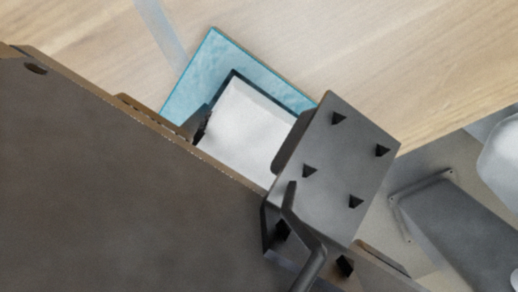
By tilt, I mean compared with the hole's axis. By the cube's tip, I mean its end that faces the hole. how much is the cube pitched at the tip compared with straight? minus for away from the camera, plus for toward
-4.4°
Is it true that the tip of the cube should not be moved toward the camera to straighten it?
No
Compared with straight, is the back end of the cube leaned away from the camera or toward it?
Toward the camera
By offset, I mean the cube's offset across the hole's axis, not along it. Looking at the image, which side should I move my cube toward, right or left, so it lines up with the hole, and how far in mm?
Left, 1.3 mm
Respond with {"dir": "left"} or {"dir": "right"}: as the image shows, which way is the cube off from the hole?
{"dir": "right"}
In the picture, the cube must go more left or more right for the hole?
More left
